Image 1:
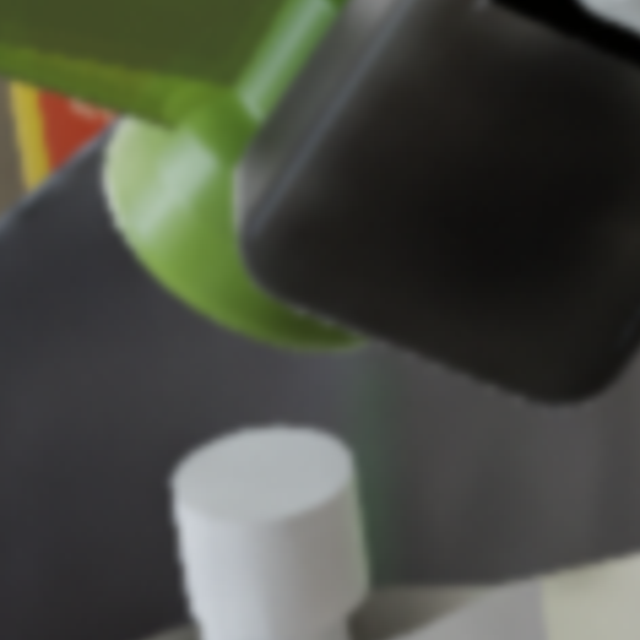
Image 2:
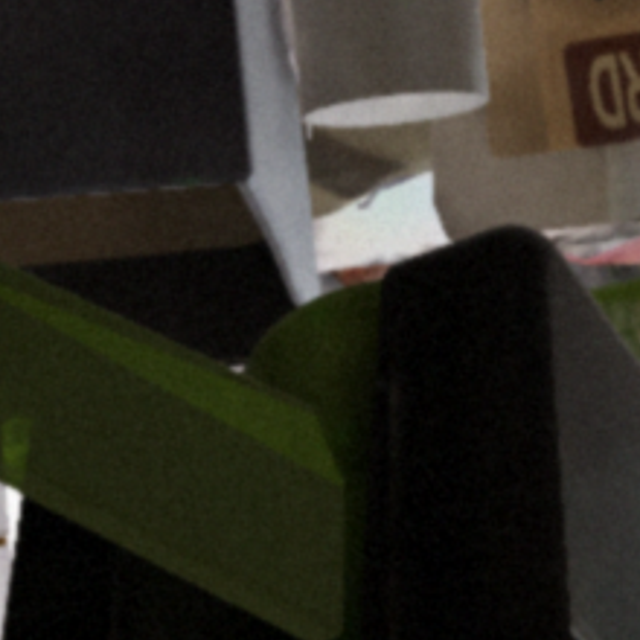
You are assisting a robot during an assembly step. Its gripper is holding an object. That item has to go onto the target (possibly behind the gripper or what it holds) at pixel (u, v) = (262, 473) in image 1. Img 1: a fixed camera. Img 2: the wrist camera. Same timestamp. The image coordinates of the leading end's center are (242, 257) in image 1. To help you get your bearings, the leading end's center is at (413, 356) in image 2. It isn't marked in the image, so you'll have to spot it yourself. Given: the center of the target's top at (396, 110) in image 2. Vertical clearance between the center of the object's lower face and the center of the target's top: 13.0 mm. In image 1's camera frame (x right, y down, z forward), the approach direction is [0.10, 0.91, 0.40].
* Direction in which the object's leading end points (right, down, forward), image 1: [-0.47, 0.75, 0.47]
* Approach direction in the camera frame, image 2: [-0.09, -0.99, 0.06]
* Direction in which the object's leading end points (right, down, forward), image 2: [0.02, -0.80, 0.61]
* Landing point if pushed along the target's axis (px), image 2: (390, 109)
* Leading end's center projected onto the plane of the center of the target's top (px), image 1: (272, 471)
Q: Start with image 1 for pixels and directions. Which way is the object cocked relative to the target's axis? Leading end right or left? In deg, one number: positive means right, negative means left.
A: -32
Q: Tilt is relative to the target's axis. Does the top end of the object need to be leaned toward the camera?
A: No
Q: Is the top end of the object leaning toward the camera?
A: Yes
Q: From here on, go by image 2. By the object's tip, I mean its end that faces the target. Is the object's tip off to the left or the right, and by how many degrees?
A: The right, 3°
